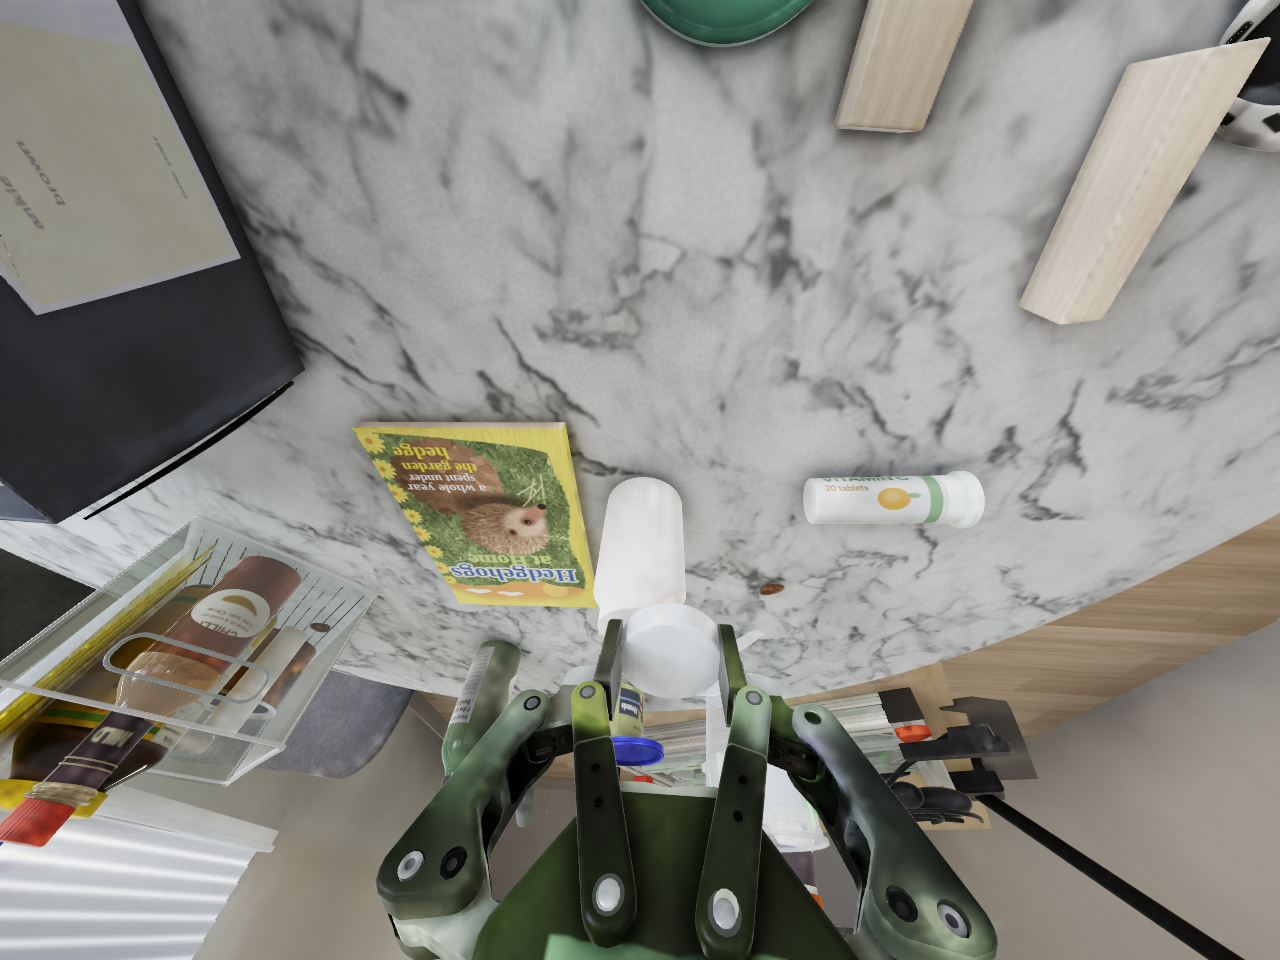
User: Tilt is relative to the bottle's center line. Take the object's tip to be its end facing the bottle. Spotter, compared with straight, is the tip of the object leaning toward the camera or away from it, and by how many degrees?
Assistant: Away from the camera, 17°
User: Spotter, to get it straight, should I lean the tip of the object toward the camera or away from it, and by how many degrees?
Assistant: Toward the camera, 17°
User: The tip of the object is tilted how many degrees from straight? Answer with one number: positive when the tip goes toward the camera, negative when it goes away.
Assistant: -17°
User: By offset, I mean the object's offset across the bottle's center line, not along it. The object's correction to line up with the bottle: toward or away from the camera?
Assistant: Away
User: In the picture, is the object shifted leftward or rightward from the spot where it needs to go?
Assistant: It's shifted rightward.
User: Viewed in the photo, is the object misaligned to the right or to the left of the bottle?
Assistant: Right
